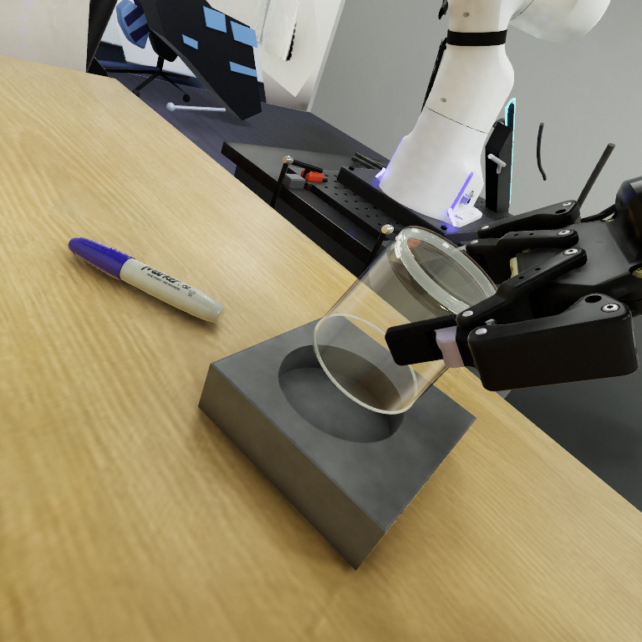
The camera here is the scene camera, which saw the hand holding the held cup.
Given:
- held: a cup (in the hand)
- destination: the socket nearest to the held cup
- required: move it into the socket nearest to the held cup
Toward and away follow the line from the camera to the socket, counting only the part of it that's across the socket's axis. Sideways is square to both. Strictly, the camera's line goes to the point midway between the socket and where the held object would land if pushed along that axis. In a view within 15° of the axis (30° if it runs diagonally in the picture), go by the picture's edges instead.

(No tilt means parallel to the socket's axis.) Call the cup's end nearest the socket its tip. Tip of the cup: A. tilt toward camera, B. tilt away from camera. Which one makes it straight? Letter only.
A

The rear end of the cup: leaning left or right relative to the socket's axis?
right

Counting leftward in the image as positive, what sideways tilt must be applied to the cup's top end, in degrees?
12°

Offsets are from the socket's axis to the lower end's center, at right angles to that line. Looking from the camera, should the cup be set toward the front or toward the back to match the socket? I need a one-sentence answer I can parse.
It should be set toward the front.

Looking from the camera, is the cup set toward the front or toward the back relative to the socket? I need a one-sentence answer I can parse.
It is set toward the back.
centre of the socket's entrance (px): [342, 389]
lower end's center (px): [365, 362]
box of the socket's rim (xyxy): [278, 344, 404, 442]
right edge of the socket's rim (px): [403, 421]
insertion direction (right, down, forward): [-0.34, 0.78, 0.53]
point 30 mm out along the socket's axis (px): [360, 354]
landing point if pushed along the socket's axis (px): [357, 377]
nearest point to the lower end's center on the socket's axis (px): [350, 373]
